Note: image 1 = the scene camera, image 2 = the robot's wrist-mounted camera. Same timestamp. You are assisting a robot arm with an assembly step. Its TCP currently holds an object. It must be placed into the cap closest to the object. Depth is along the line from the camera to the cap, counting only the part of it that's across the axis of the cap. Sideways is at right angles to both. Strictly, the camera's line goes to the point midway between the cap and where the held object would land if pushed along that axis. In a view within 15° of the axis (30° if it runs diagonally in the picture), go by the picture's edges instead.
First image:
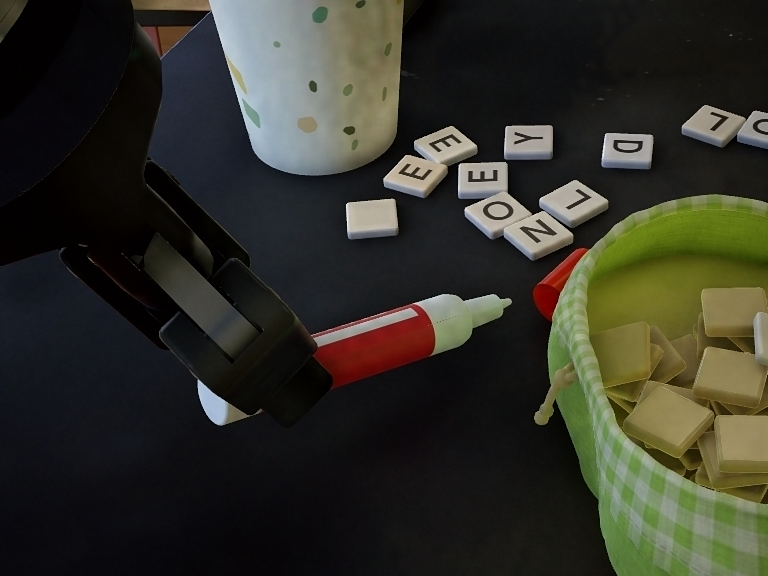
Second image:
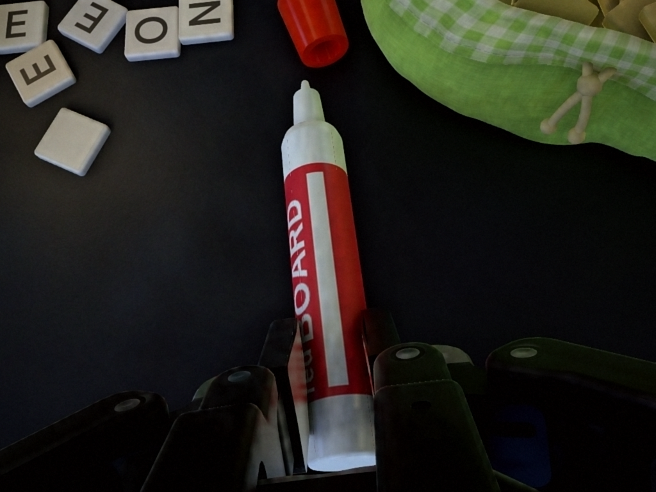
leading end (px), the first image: [510, 301]
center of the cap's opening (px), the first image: [551, 304]
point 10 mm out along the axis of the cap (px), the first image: [532, 319]
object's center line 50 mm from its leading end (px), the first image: [388, 340]
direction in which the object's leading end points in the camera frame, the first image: [0.82, -0.24, 0.52]
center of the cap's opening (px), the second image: [325, 51]
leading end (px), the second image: [304, 81]
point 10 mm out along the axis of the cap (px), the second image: [335, 77]
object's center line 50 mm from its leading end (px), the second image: [320, 217]
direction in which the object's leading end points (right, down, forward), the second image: [-0.10, -0.87, 0.49]
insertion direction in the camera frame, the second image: [-0.31, -0.90, 0.30]
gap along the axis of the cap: 9.7 mm
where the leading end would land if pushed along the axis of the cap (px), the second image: [295, 56]
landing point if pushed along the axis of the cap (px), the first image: [528, 286]
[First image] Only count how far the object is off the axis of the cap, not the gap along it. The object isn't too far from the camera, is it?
Yes, it is.
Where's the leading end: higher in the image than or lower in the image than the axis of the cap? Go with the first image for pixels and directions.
higher
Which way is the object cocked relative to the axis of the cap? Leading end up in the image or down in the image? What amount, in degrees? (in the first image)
down, 16 degrees
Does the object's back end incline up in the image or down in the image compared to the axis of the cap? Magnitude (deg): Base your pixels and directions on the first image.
up, 16 degrees
